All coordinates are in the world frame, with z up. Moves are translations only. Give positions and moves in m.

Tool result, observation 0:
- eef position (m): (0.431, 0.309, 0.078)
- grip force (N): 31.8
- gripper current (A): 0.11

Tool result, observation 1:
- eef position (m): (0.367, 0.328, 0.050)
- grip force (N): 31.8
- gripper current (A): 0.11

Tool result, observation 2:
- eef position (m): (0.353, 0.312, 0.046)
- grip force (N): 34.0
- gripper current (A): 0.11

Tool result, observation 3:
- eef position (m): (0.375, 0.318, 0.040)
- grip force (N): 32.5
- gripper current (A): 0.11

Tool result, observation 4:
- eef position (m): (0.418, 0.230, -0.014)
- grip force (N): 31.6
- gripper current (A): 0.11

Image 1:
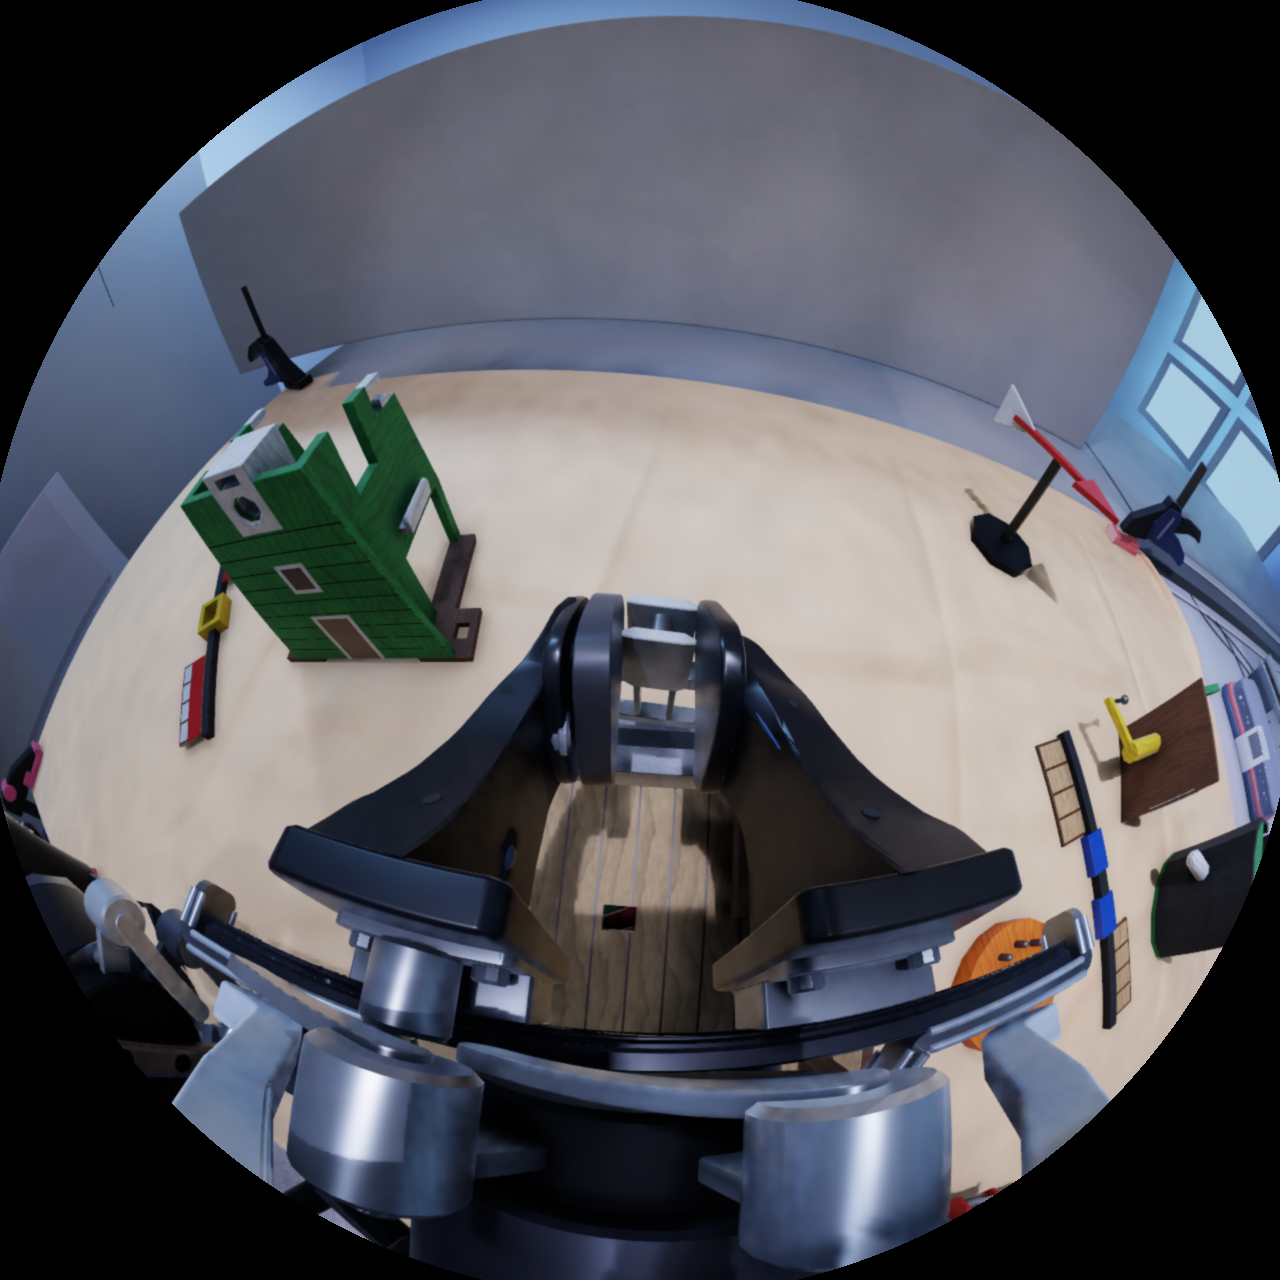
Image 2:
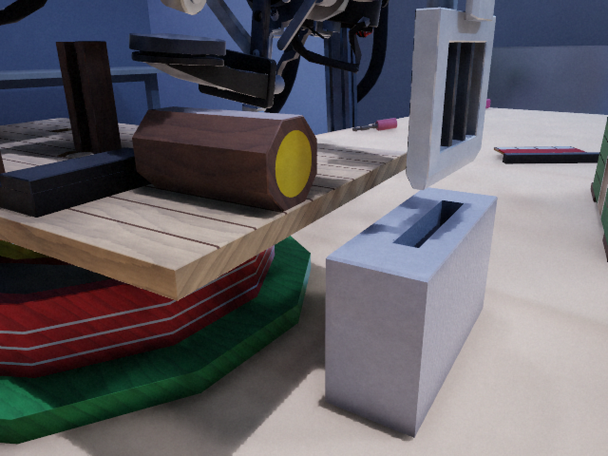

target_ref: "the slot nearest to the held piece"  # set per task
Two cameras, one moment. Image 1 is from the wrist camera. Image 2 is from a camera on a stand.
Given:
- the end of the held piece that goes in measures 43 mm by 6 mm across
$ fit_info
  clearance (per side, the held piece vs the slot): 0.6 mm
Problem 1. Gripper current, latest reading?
0.11 A

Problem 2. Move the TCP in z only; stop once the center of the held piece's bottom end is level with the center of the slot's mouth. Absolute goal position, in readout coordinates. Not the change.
(0.418, 0.230, -0.028)
